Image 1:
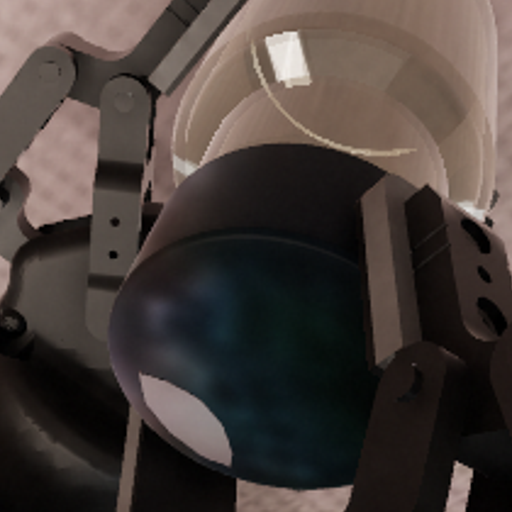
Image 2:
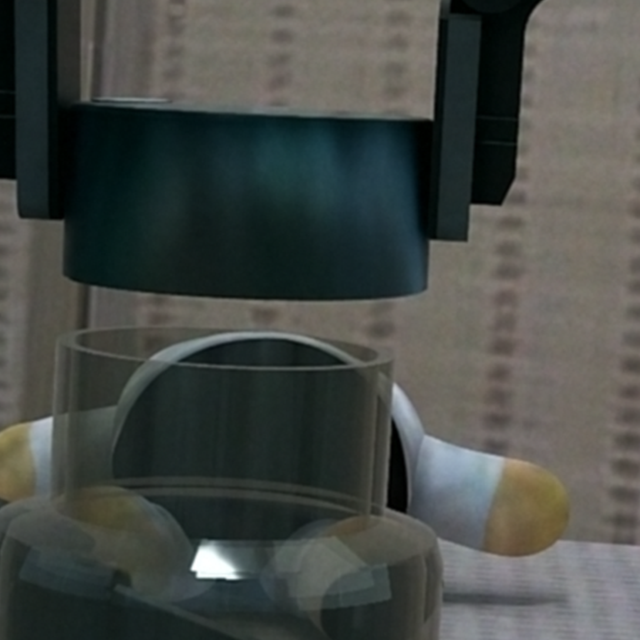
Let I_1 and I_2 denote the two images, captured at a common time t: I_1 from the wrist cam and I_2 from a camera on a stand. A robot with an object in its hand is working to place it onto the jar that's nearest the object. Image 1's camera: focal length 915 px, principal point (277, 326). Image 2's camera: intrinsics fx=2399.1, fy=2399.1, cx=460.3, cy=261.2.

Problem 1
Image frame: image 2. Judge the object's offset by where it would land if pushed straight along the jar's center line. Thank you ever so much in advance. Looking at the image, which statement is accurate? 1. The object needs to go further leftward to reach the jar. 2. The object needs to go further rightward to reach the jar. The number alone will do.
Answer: 1
